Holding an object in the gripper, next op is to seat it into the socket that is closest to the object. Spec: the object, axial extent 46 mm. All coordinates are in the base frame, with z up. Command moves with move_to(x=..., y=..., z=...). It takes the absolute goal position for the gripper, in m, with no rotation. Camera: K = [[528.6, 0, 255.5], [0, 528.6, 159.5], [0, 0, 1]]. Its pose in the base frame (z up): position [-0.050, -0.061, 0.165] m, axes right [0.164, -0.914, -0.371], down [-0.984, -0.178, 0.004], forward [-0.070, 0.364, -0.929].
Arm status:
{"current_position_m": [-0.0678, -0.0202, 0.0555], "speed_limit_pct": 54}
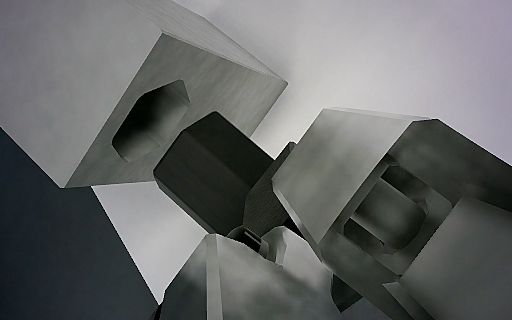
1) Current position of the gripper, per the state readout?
[-0.0678, -0.0202, 0.0555]

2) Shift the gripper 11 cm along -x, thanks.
move_to(x=-0.1778, y=-0.0202, z=0.0555)

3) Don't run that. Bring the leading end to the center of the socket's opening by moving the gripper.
move_to(x=-0.0634, y=-0.0111, z=0.0557)
